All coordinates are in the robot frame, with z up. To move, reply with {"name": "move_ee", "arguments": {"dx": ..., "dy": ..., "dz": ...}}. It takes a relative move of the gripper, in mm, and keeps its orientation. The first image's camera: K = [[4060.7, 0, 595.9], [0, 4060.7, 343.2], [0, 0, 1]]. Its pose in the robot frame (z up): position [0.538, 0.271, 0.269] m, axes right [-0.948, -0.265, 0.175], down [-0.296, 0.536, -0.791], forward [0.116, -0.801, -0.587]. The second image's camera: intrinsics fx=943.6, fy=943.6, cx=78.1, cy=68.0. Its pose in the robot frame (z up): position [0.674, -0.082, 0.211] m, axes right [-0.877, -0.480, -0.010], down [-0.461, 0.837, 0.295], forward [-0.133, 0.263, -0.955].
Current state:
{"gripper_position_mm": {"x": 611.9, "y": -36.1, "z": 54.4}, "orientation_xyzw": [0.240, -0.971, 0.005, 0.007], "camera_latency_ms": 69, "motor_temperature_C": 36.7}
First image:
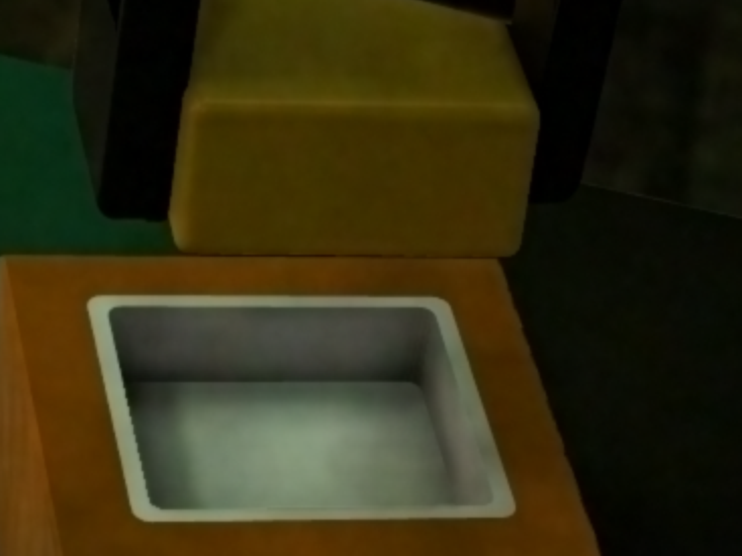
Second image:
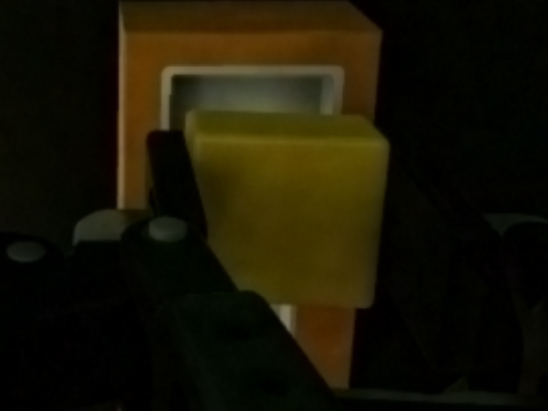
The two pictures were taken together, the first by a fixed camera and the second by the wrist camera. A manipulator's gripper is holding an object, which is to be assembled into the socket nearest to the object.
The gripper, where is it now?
{"x": 611.9, "y": -36.1, "z": 54.4}

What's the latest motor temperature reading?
36.7 C

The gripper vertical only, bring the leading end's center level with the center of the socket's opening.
{"name": "move_ee", "arguments": {"dx": 0.0, "dy": 0.0, "dz": -26.0}}

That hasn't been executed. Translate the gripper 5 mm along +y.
{"name": "move_ee", "arguments": {"dx": 0.0, "dy": 5.0, "dz": 0.0}}
